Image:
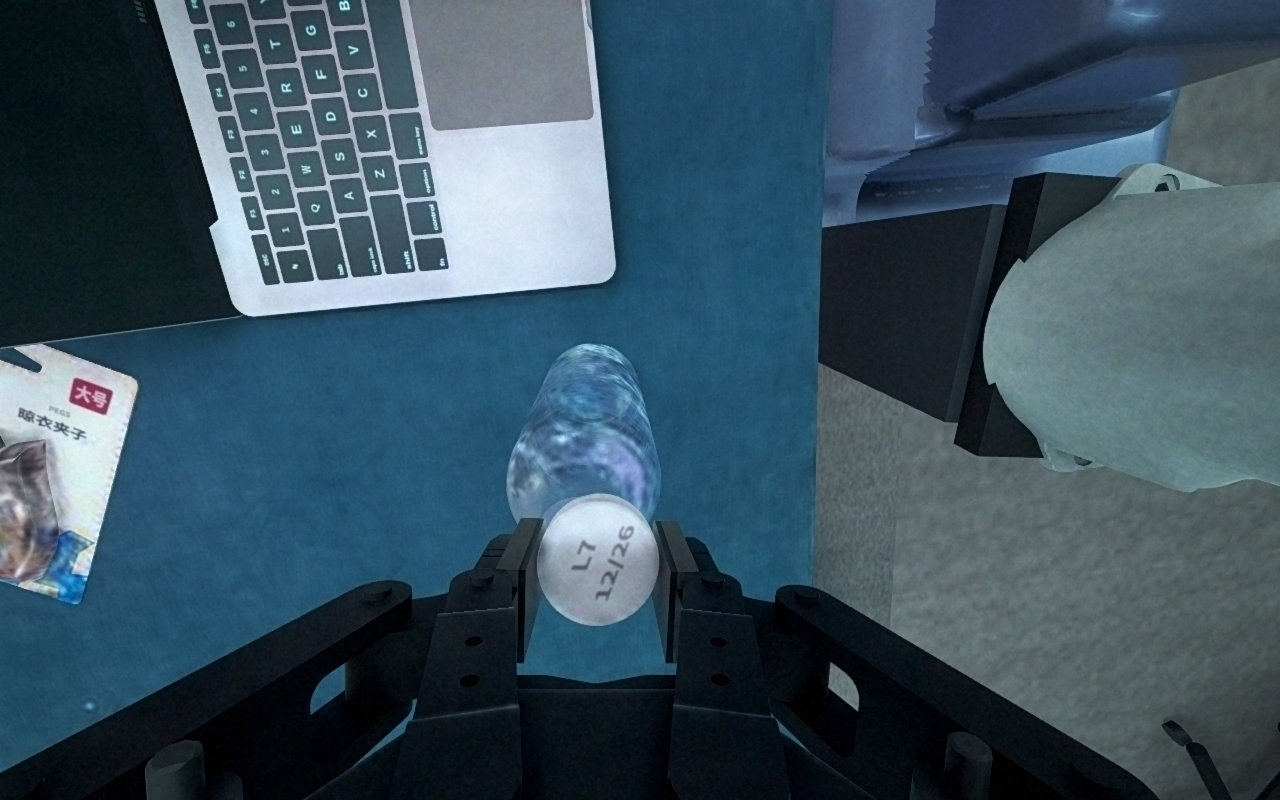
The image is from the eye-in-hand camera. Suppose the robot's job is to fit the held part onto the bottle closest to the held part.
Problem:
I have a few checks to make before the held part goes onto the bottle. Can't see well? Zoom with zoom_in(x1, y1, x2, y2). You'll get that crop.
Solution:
zoom_in(510, 390, 740, 620)
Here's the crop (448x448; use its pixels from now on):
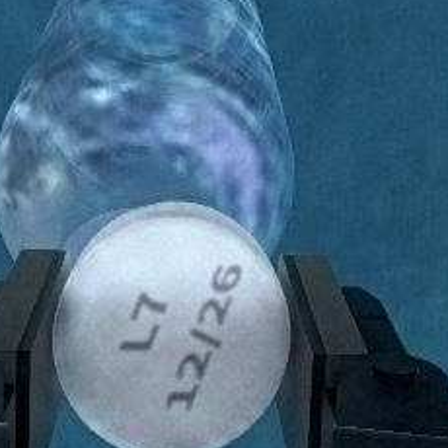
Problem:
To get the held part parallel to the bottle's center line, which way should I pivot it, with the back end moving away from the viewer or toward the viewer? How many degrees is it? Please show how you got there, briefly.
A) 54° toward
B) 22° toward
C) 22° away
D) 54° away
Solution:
Leading end at (172, 310)
10 mm back along its center line: (173, 323)
If it were straight, that would be at (172, 349)
The difference has a component of 23.3 px toward the viewer
At about 6.34 px/mm, that's 23.3 / 6.34 = 3.7 mm
Its back end leans asin(3.7 / 10) = 22° that way, so its leading end points away from the viewer
Answer: C
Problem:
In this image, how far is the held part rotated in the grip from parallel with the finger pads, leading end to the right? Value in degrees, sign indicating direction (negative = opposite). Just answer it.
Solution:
0
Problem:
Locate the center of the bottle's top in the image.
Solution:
(136, 283)
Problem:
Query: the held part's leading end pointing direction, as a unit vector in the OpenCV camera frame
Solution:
[-0.09, 0.11, 0.99]
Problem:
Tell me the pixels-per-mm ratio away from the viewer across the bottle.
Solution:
5.7
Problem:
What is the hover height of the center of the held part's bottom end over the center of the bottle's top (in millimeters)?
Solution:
8.1 mm
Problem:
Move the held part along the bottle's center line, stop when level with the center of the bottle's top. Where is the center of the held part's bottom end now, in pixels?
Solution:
(173, 282)
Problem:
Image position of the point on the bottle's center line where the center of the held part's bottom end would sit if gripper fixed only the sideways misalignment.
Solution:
(134, 312)
